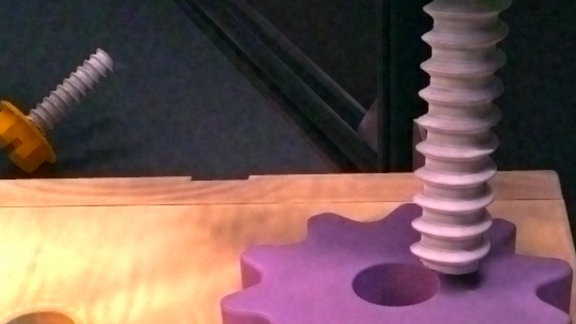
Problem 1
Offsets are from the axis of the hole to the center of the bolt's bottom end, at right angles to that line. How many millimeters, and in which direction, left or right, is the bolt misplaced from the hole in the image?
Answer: 7.5 mm, right
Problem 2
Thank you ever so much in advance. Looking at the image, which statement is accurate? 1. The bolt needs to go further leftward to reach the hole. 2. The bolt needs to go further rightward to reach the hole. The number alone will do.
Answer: 1
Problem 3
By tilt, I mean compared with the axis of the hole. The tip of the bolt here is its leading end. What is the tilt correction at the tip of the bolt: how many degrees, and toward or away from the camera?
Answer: 6° away from the camera
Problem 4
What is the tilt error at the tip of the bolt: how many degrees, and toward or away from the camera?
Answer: 6° toward the camera
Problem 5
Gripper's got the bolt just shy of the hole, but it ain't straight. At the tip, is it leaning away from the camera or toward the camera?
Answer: Toward
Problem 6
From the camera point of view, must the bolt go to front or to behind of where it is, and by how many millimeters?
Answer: To front, 1.7 mm
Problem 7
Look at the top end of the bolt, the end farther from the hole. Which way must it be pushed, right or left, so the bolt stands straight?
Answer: Left
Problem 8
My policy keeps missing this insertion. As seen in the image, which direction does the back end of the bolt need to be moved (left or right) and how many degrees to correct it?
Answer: Left, 2 degrees
